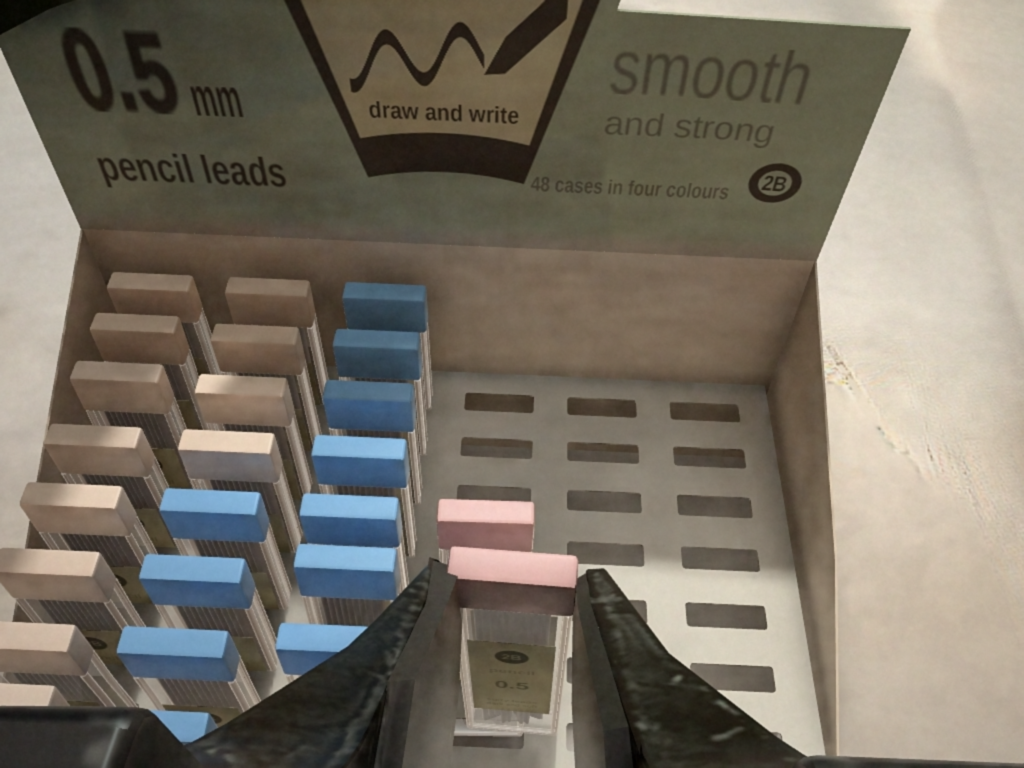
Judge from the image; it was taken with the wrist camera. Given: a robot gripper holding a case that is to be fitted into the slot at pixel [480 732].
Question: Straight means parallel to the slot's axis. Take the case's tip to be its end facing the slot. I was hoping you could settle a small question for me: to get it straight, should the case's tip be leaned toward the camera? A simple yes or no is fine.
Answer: Yes

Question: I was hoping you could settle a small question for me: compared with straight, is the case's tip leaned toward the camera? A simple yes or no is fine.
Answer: No

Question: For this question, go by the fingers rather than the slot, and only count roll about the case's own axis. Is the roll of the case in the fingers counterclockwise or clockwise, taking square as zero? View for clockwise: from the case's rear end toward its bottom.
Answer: Clockwise

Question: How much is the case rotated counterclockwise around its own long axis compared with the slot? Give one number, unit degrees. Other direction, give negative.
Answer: -3

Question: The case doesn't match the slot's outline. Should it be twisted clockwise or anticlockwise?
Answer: anticlockwise

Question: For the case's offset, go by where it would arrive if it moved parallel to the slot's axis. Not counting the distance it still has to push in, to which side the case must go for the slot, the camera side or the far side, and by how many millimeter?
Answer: To the camera side, 1.9 mm.
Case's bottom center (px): (512, 719)
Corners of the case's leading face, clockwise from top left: (469, 701), (558, 709), (556, 737), (466, 729)
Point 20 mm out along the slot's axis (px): (480, 694)
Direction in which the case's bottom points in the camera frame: [0.00, 0.57, 0.82]
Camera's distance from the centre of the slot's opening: 21.4 cm
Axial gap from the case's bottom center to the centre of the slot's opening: 3.0 mm
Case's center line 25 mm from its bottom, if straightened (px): (516, 668)
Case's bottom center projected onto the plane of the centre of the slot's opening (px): (512, 724)
